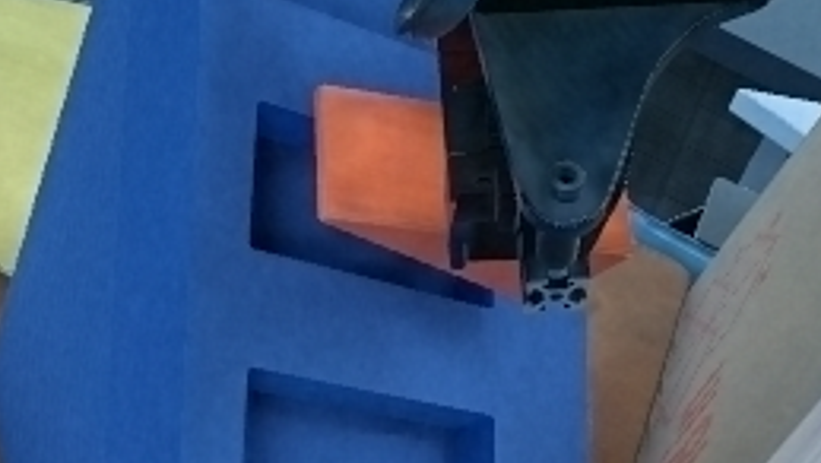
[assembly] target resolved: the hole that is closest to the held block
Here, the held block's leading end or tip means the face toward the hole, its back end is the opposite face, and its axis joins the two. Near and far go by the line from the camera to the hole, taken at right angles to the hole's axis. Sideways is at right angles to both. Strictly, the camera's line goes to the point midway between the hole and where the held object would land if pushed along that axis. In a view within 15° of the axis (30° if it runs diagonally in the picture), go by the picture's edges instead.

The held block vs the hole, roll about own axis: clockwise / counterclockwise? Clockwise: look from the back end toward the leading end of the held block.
Clockwise
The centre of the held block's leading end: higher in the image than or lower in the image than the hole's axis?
Lower
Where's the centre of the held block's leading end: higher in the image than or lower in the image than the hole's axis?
Lower
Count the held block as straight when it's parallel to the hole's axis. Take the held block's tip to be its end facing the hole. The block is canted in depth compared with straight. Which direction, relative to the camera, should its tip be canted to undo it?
Away from the camera
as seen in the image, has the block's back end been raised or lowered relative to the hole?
it's been raised.
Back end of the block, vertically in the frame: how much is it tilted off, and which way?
3.9°, up
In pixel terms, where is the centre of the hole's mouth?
[379, 209]
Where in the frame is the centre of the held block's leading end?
[429, 204]
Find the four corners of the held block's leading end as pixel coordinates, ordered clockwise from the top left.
[310, 88], [525, 189], [538, 310], [317, 222]
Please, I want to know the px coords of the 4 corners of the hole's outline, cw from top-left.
[255, 98], [493, 175], [494, 310], [249, 247]
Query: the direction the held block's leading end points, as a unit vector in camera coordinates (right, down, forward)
[-0.69, 0.32, 0.65]
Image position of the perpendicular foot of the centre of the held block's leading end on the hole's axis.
[422, 185]
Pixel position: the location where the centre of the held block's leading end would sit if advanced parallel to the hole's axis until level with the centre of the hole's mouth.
[387, 227]
